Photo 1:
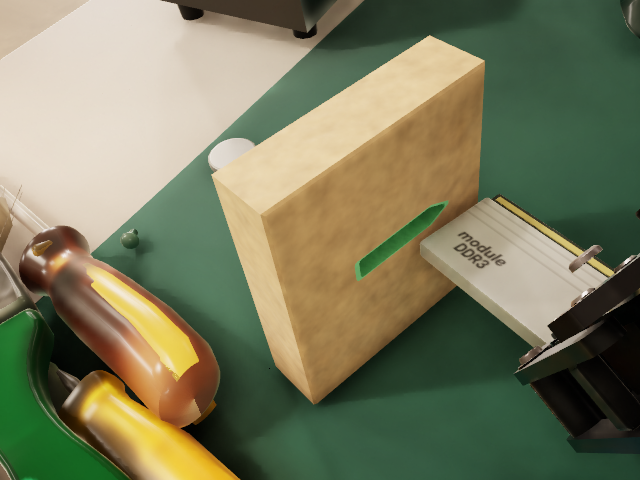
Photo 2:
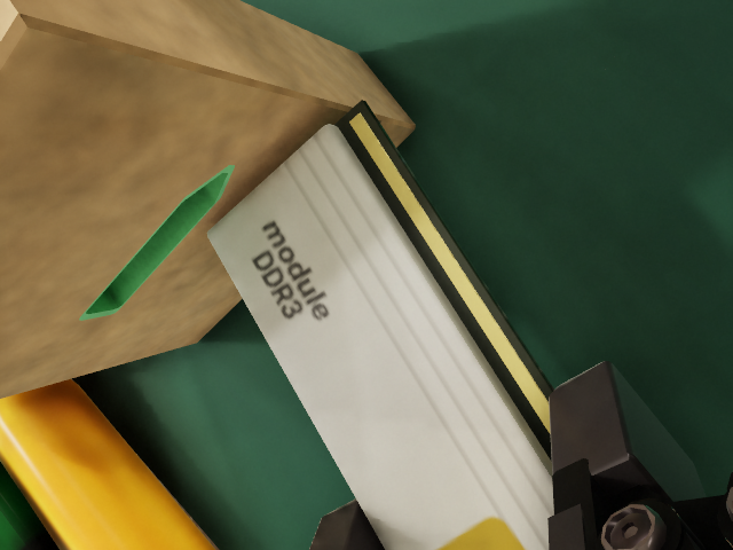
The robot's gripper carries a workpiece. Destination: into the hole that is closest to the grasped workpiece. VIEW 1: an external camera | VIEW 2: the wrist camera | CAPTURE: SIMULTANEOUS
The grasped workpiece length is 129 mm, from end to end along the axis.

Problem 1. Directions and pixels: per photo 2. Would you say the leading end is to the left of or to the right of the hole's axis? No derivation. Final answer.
right
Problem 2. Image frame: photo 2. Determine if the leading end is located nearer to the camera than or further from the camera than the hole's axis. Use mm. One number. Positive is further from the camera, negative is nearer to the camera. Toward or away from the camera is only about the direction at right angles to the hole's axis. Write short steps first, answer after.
Photo 2: leading end at (284, 170), hole at (159, 247)
Photo 1: leading end at (460, 221), hole at (403, 236)
Let g be the gap along the axis, d the offset away from photo 2's camera, and s the offset to the right in photo 2
s ≈ 20.8 mm
In photo 2 it looks -0.1 mm out along the axis: 0.92 g + 0.39 d - 0.04 s = -0.1
In photo 1 it looks -12.7 mm across the axis (down is positive): 0.89 d - 0.46 s = -12.7
Solving: g = 2.3 mm, d = -3.5 mm
Answer: -3.5
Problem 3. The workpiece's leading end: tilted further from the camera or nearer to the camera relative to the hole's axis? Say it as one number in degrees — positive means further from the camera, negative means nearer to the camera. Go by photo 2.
-1
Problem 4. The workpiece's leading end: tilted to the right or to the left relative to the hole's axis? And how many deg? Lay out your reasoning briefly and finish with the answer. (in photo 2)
Leading end at (284, 170)
50 mm back along its center line: (477, 486)
If it were straight, that would be at (505, 468)
The difference has a component of 33.3 px to the left
At about 7.84 px/mm, that's 33.3 / 7.84 = 4.2 mm
Its back end leans asin(4.2 / 50) = 5° that way, so its leading end points to the right
Answer: right, 5°
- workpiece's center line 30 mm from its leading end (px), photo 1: (542, 281)
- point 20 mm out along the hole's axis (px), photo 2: (235, 359)
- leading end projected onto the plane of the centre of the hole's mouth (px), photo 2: (275, 157)
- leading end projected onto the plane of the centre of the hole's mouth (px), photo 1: (453, 216)
